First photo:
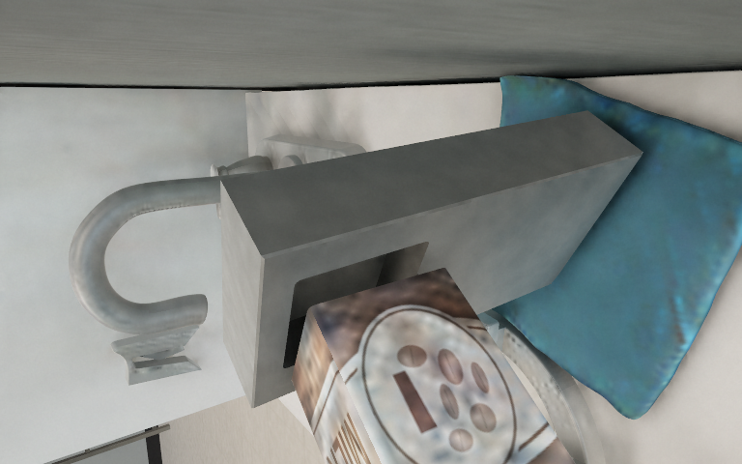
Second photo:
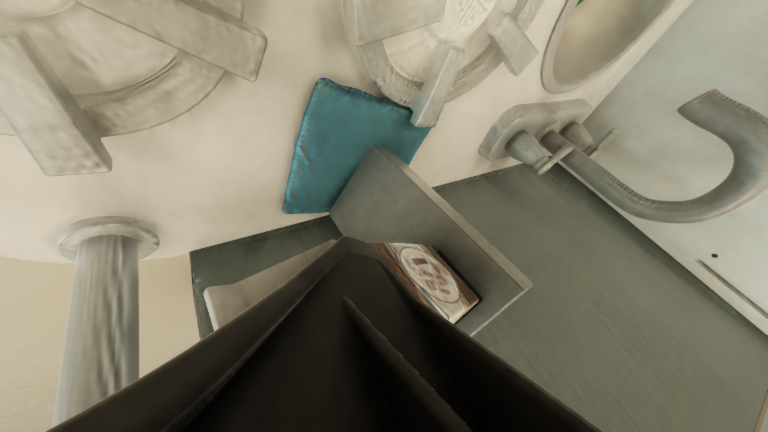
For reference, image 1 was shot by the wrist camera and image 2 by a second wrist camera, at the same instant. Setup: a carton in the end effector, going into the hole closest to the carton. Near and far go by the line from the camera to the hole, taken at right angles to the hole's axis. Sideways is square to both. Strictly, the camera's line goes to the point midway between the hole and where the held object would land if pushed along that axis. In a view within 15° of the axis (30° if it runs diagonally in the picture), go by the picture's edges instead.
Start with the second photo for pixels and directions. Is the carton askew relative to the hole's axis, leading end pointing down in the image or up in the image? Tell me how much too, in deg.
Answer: Up, 1°
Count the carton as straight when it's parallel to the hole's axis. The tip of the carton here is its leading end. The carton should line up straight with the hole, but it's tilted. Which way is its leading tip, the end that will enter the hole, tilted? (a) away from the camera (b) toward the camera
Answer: a
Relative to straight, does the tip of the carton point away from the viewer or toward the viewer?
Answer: away
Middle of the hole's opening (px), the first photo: (354, 307)
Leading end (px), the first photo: (365, 326)
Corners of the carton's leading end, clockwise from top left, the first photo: (308, 306), (447, 266), (407, 340), (290, 382)
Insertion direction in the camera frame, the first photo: [-0.49, -0.68, 0.55]
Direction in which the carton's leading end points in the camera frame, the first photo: [-0.43, -0.73, 0.52]
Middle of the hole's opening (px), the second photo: (433, 292)
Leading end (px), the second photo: (428, 293)
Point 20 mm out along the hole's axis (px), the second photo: (414, 298)
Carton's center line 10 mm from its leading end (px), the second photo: (420, 296)
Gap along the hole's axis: 6.5 mm
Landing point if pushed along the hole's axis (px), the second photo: (434, 292)
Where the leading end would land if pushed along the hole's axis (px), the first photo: (354, 307)
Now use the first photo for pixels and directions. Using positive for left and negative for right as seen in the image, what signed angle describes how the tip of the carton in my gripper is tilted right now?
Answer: -4°
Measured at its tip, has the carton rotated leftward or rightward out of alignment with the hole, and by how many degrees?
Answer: Rightward, 4°
